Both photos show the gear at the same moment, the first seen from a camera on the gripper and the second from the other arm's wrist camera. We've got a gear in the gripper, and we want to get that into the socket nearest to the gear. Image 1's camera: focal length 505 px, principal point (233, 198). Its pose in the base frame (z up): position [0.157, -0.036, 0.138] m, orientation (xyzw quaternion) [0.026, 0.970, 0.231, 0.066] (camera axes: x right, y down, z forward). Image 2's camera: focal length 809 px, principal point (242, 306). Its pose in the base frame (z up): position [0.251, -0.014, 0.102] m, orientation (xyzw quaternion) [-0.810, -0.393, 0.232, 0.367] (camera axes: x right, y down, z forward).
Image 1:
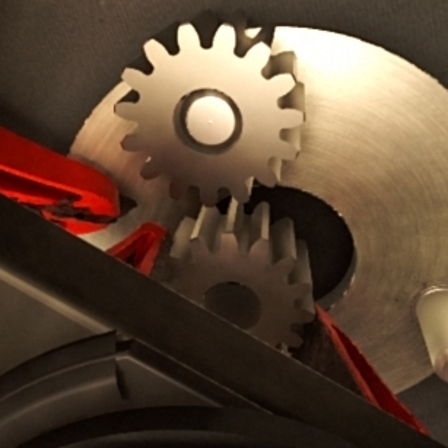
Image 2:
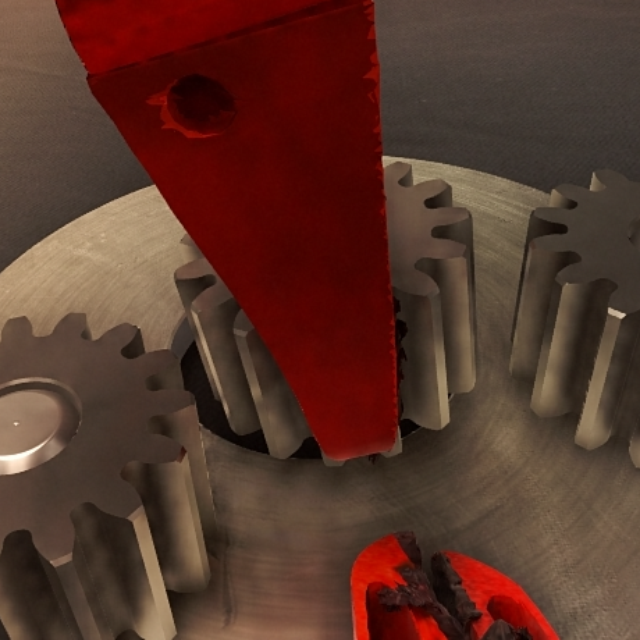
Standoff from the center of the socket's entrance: 4.3 mm
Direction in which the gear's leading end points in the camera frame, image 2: [0.21, 0.75, 0.63]
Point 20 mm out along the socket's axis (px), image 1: (268, 301)
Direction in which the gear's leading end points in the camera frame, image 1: [0.07, -0.34, 0.94]
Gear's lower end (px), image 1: (237, 262)
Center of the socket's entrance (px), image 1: (272, 260)
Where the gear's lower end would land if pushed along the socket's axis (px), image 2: (342, 381)
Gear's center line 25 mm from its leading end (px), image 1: (231, 307)
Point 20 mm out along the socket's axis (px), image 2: (308, 250)
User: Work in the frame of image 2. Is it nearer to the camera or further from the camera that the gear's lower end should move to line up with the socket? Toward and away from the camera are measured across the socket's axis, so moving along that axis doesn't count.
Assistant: Further
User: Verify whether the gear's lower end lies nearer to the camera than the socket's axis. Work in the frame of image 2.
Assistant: Yes
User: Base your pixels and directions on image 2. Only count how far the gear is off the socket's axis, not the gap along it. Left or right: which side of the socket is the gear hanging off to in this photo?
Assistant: right
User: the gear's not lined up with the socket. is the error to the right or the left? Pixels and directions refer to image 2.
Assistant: to the right
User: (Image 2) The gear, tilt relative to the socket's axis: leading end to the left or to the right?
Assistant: Right
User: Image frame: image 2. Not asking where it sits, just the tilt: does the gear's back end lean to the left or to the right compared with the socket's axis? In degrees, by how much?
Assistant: Left, 7 degrees
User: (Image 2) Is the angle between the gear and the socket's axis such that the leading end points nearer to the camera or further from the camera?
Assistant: Further
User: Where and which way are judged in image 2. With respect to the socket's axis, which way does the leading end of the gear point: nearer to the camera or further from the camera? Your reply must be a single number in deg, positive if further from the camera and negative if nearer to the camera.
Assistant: 2
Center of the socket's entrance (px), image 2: (312, 344)
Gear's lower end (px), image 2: (341, 362)
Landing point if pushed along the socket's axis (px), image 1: (239, 254)
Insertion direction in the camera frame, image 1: [0.12, -0.45, 0.88]
